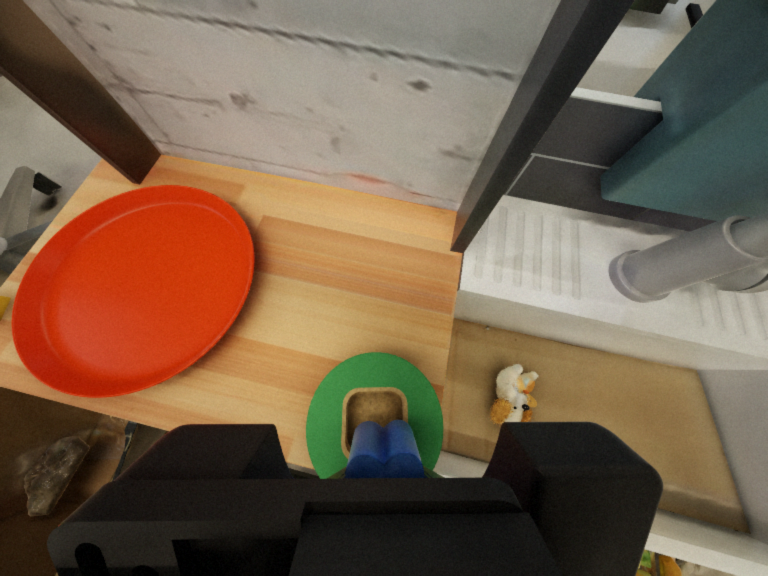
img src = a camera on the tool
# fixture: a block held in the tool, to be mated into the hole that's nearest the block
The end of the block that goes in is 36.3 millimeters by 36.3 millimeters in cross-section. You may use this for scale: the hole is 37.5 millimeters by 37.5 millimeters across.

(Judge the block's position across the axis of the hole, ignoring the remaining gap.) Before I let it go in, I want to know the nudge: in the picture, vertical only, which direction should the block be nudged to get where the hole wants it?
Up
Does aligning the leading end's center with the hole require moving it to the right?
No
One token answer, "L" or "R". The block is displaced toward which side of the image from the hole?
R
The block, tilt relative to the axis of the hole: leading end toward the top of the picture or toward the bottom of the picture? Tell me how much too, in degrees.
Up, 10 degrees
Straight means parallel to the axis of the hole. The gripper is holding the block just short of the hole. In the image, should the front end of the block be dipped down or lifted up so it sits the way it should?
down
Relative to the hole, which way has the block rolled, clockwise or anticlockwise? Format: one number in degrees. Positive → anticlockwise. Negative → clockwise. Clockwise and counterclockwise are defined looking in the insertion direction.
1
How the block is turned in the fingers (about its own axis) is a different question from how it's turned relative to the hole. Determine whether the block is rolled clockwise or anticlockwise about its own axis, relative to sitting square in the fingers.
Anticlockwise
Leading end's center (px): (383, 451)
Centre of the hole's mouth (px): (375, 423)
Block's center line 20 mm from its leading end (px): (384, 471)
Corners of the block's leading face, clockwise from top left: (353, 421), (412, 418), (415, 483), (354, 486)
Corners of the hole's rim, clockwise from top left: (346, 391), (403, 390), (405, 456), (344, 457)
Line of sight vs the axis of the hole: 11 degrees
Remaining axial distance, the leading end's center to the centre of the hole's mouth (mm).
Unclear when looking along the axis: roughly 0 to 19 mm. A look from the side would settle it.
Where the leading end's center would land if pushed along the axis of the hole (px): (383, 449)
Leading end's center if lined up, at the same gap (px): (375, 424)
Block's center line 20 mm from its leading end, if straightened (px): (384, 464)
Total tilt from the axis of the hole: 10 degrees
